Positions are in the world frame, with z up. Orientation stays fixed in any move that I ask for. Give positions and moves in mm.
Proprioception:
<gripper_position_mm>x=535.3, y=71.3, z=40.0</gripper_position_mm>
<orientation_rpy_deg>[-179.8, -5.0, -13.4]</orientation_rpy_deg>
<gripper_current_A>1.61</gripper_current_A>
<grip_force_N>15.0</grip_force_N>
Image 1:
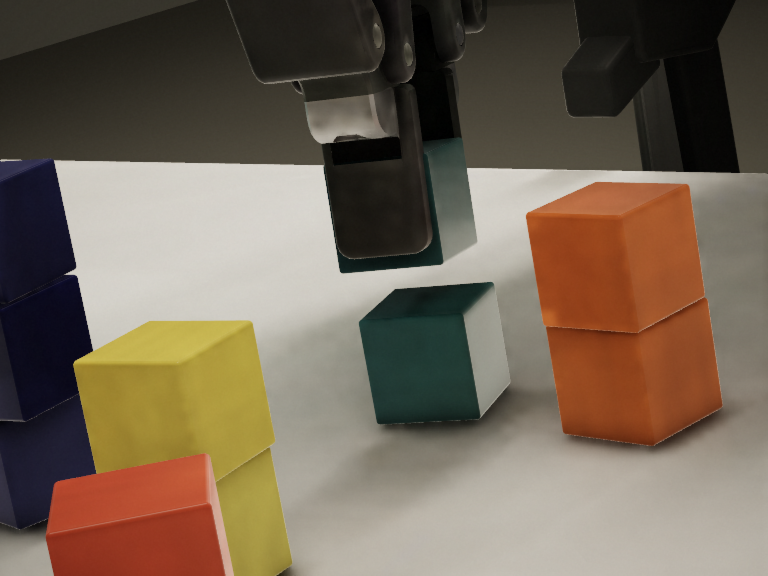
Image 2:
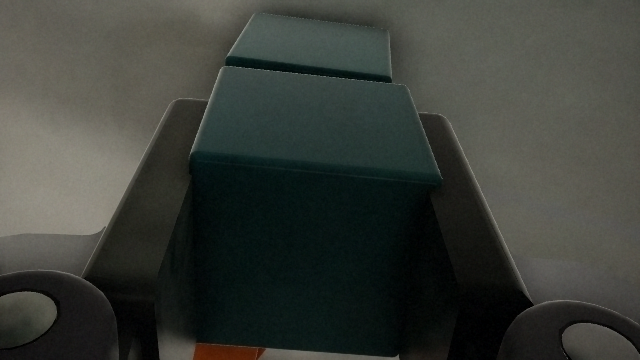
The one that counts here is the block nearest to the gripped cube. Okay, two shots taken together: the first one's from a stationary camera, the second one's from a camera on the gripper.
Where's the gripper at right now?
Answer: x=535.3, y=71.3, z=40.0
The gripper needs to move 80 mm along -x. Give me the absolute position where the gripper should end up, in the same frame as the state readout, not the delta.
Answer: x=455.3, y=71.3, z=40.0
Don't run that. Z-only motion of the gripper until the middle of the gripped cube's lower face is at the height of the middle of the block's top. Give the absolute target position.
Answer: x=535.3, y=71.3, z=30.2
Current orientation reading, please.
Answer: [-179.8, -5.0, -13.4]
